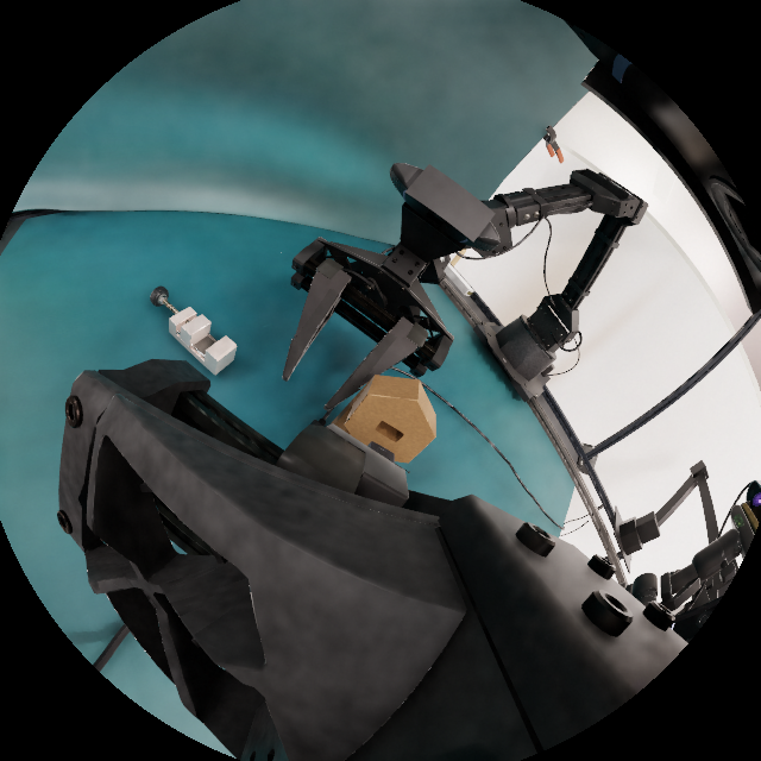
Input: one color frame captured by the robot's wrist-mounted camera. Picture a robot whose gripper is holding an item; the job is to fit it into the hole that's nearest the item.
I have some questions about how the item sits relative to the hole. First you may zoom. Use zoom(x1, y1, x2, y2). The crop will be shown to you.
zoom(320, 380, 440, 500)
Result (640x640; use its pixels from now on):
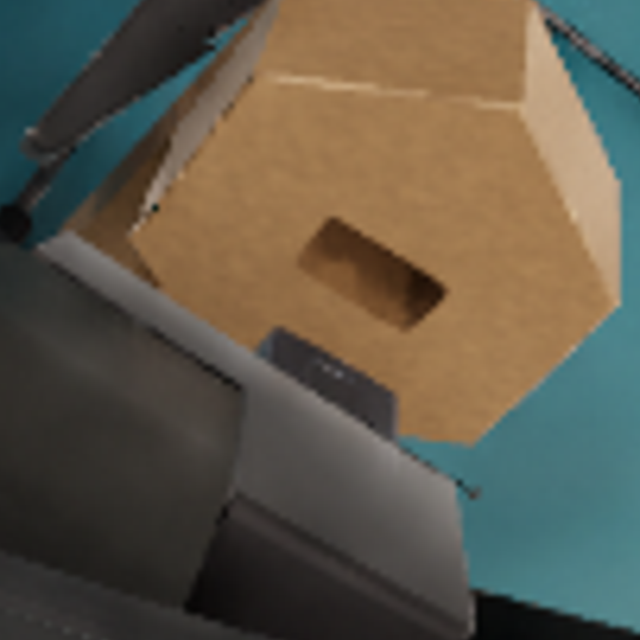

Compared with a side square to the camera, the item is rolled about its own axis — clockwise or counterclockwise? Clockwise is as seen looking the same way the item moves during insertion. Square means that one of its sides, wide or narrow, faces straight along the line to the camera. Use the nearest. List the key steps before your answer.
Across its leading end, its midline runs from [256, 346] to [380, 419]
Square to the camera, that would run from [244, 372] to [393, 393]
So it's rolled about 27° clockwise
Answer: Clockwise

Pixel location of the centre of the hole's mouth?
[371, 276]

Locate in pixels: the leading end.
[319, 383]

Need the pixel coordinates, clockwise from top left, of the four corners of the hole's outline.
[332, 213], [453, 289], [408, 336], [289, 263]

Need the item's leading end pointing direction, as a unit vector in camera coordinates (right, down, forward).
[0.08, -0.35, 0.93]

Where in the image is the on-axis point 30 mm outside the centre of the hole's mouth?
[335, 441]

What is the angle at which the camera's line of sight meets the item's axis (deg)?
35°

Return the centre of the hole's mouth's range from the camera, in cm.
19.0 cm

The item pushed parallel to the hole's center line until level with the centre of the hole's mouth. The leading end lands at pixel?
[346, 270]
